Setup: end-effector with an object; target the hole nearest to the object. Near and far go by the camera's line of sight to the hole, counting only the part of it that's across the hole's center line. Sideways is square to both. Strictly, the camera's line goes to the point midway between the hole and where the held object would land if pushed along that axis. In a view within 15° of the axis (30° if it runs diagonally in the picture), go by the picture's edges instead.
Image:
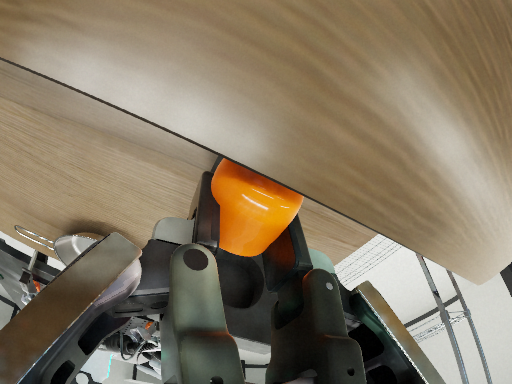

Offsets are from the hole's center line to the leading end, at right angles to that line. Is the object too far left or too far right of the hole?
left

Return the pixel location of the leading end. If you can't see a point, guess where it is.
(234, 225)

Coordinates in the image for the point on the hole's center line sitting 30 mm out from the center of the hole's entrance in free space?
(258, 247)

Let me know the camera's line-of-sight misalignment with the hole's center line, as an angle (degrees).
34.7 degrees

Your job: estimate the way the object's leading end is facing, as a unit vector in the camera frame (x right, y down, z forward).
[-0.42, 0.68, 0.60]

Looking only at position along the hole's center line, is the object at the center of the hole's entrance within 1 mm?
No

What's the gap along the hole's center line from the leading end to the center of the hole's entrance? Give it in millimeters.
35.0 mm

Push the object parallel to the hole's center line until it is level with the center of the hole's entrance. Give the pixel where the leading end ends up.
(209, 264)
